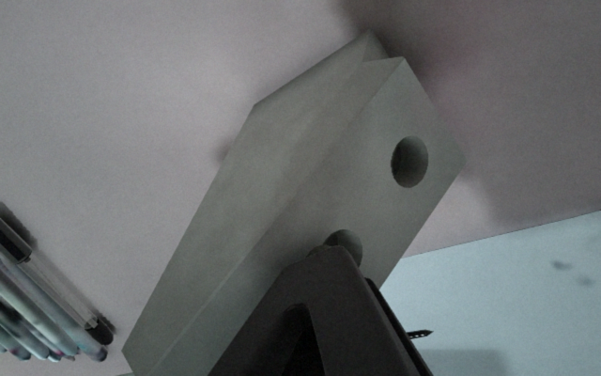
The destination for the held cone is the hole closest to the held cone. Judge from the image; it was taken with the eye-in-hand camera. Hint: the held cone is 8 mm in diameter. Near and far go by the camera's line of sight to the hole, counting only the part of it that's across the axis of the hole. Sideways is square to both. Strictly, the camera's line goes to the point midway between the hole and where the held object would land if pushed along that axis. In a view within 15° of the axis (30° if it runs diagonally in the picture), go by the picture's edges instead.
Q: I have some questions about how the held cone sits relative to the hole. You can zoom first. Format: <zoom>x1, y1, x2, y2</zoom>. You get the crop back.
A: <zoom>210, 176, 410, 376</zoom>
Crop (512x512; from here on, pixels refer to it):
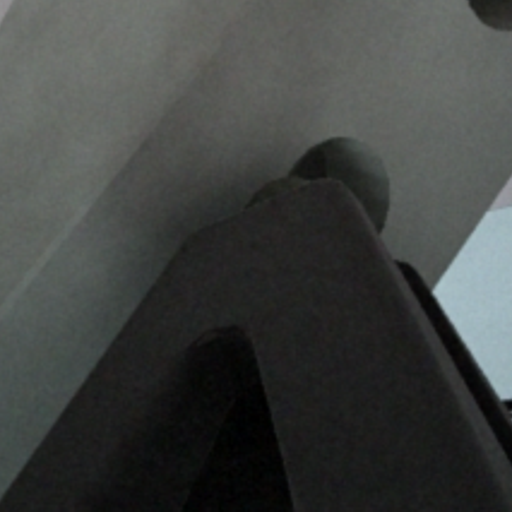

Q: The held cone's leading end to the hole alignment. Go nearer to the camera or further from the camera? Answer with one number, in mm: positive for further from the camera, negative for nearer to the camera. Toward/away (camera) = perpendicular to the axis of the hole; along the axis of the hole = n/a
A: 7
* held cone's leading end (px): (280, 219)
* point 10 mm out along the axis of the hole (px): (408, 237)
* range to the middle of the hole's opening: 11.0 cm
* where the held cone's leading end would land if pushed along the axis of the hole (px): (263, 211)
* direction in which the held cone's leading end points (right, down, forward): [-0.42, -0.26, 0.87]
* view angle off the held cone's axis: 37°

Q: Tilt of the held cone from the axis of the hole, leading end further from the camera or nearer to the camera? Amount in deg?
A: 3° further
